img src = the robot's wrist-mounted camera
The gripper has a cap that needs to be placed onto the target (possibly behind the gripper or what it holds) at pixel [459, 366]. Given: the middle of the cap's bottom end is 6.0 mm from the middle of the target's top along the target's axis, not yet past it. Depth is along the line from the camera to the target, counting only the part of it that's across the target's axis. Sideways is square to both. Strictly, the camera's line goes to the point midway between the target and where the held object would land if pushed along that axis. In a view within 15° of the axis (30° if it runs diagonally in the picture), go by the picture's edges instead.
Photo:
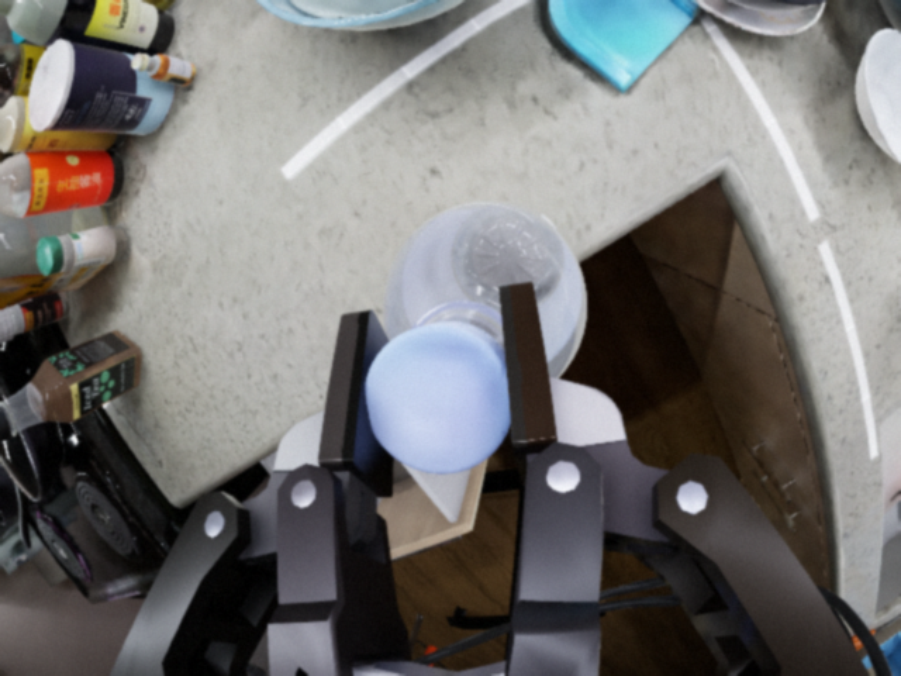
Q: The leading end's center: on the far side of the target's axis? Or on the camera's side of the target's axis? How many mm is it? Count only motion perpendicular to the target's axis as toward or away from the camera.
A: Far side, 2.9 mm
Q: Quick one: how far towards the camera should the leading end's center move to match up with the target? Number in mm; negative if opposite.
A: 2.9
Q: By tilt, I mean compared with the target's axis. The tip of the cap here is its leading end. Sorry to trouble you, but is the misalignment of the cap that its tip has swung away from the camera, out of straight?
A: Yes
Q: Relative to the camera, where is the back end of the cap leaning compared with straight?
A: Toward the camera
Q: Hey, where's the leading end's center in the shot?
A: (450, 386)
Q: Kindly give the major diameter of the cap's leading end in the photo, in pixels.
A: 129 px
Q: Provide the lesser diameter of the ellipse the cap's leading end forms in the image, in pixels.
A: 125 px
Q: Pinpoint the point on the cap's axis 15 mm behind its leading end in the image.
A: (438, 398)
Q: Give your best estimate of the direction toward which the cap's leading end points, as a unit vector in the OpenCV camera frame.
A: [0.15, -0.06, 0.99]
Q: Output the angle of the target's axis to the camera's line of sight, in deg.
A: 23°
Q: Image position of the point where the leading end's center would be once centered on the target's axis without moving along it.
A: (455, 376)
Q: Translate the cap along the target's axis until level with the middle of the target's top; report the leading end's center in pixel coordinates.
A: (454, 376)
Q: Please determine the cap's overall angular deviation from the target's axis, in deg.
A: 14°
